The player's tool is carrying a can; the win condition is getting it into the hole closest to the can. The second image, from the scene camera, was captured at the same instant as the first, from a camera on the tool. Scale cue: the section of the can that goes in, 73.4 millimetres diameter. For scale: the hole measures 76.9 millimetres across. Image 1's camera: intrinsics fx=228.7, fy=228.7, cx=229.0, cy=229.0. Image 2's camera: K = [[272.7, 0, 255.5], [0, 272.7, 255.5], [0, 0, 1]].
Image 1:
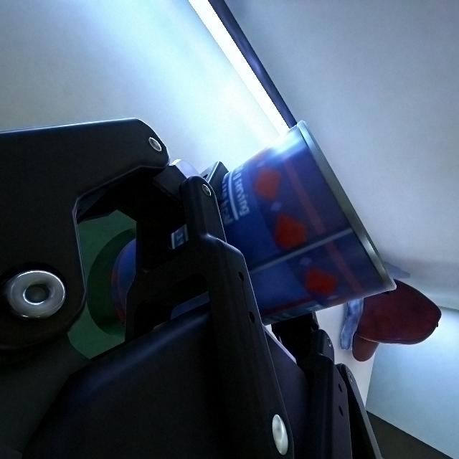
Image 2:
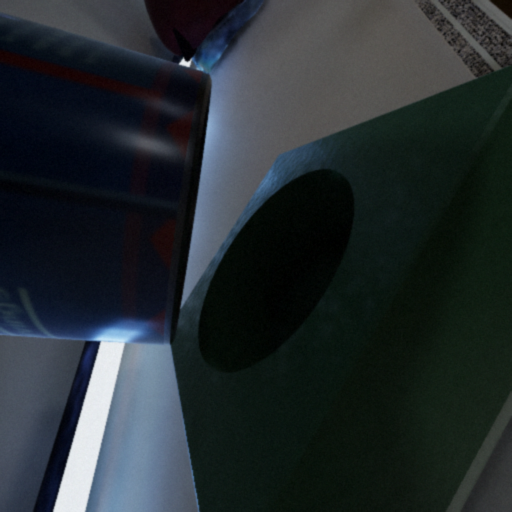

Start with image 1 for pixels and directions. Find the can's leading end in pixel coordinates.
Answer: [166, 288]
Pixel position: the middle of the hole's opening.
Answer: [143, 280]
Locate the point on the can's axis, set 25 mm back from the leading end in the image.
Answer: [194, 274]
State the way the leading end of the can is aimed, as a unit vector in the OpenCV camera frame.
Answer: [-0.78, 0.43, 0.45]
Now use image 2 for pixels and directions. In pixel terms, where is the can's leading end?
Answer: [193, 217]
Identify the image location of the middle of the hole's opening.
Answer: [260, 260]
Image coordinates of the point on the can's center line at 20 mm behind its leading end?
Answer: [121, 204]
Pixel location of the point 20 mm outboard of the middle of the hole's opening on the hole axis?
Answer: [213, 229]
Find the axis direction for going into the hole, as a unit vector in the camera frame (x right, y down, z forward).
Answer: [0.76, 0.51, 0.40]
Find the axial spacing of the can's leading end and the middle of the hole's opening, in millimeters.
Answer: 28
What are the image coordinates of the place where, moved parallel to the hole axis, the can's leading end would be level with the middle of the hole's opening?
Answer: [263, 263]
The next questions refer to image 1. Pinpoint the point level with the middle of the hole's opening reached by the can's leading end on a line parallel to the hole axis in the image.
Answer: [138, 282]
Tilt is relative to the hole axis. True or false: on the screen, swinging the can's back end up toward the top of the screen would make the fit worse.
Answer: True
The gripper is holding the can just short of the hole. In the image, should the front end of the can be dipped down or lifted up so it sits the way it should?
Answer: up
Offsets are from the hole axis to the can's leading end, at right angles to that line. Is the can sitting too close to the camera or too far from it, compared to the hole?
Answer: Too close
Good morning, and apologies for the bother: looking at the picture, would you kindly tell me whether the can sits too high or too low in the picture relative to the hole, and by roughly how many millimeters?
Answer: Too low, by 2 mm
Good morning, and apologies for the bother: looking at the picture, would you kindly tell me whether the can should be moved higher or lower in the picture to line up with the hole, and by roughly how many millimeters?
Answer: Higher, by 2 mm
